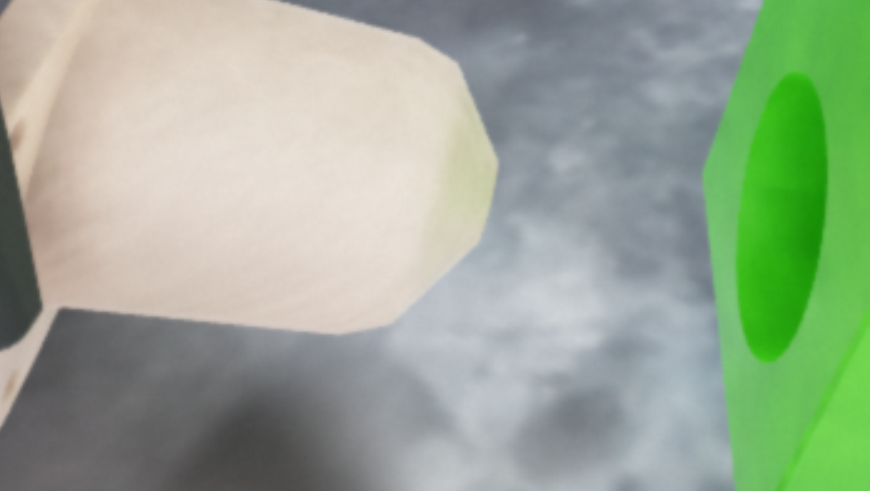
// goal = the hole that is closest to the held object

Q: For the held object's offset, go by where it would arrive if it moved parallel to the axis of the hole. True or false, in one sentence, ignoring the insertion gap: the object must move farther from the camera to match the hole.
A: False, it must not move farther from the camera.
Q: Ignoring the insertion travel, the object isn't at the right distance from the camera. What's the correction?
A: Bring it closer to the camera.
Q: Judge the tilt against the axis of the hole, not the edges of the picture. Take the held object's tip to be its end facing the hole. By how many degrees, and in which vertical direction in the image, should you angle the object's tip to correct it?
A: 4° up
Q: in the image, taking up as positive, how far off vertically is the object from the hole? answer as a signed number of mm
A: -2.2 mm
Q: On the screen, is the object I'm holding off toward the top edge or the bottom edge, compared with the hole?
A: bottom
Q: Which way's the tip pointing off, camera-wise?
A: Away from the camera.
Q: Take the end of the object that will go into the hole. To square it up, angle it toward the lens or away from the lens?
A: Toward the lens
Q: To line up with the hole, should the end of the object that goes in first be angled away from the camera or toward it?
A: toward
